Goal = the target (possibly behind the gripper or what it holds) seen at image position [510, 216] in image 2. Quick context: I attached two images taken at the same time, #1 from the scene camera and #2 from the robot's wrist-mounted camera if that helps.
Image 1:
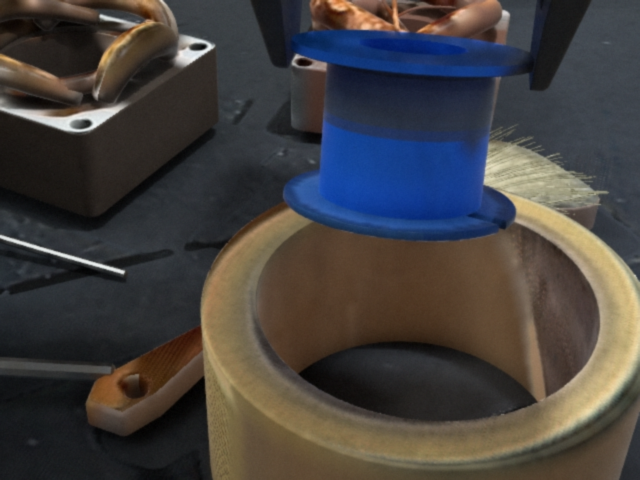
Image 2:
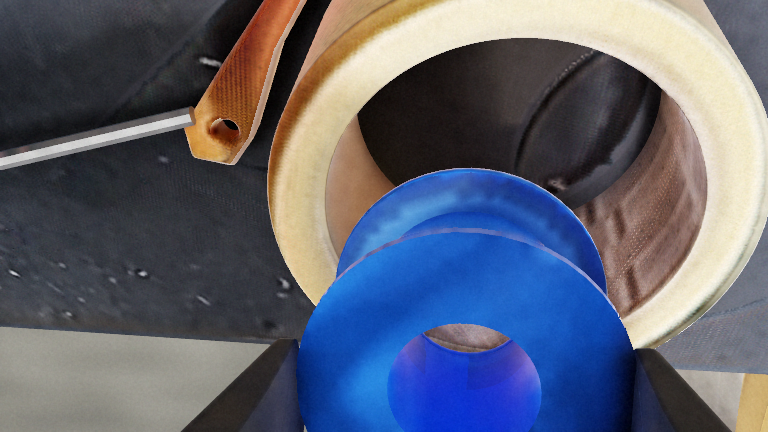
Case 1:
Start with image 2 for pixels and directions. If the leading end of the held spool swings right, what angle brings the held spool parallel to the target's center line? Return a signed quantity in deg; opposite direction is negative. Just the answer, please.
0
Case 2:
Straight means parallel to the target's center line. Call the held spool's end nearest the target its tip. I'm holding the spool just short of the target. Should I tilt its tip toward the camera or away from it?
Toward the camera.
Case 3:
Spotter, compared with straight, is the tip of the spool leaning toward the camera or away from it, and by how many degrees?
Away from the camera, 17°
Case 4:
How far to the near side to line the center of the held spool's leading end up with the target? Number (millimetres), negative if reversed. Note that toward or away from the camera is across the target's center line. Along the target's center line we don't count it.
0.6
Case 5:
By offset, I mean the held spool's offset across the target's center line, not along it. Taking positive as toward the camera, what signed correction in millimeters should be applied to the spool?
+0.6 mm
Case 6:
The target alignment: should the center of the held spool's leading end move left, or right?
right
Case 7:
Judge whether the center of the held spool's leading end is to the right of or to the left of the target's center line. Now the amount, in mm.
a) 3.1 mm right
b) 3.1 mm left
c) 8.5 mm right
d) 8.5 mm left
d
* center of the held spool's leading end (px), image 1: [398, 203]
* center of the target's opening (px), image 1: [427, 295]
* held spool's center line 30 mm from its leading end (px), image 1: [412, 65]
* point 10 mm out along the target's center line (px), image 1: [431, 260]
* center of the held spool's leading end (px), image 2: [468, 297]
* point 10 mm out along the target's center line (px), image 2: [512, 245]
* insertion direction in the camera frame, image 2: [0.10, -0.58, 0.81]
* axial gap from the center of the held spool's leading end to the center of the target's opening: 24.8 mm
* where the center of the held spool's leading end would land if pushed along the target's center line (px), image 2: [470, 219]
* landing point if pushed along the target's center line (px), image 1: [391, 292]
